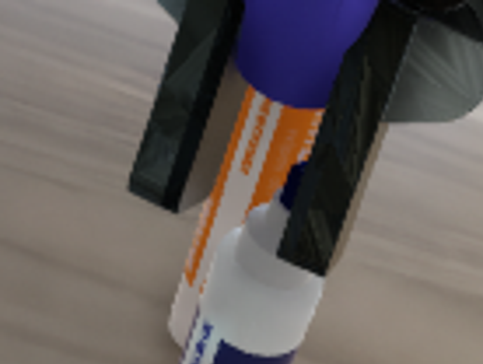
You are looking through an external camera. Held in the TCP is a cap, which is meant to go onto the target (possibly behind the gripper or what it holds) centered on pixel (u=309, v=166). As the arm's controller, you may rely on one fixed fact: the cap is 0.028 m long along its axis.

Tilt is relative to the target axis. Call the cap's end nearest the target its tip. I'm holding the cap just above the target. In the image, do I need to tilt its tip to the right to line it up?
No

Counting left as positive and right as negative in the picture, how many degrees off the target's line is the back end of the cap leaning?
4°

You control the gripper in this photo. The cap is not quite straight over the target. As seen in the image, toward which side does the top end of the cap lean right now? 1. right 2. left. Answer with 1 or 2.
2

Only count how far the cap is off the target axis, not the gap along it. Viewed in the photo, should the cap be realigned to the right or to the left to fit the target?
Right

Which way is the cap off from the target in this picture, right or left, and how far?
Left, 6.7 mm

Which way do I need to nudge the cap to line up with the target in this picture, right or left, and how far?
Right, 6.7 mm

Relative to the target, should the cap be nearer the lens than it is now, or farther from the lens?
Nearer

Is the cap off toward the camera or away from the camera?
away from the camera

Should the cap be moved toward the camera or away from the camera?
toward the camera
